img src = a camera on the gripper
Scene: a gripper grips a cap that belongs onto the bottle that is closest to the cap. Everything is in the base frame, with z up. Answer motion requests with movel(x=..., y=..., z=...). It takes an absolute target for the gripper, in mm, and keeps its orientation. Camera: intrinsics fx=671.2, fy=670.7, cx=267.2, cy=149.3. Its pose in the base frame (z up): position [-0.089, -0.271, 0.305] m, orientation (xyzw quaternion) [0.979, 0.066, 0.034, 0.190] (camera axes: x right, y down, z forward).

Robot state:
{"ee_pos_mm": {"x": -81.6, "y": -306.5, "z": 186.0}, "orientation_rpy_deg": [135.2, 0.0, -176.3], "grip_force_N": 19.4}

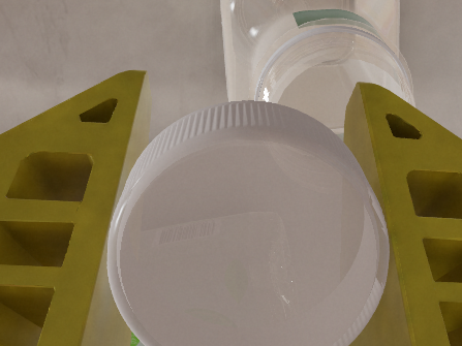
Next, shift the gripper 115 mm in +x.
movel(x=33.4, y=-306.5, z=186.0)

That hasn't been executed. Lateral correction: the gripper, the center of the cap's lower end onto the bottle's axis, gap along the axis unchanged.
movel(x=-58.7, y=-305.9, z=186.0)
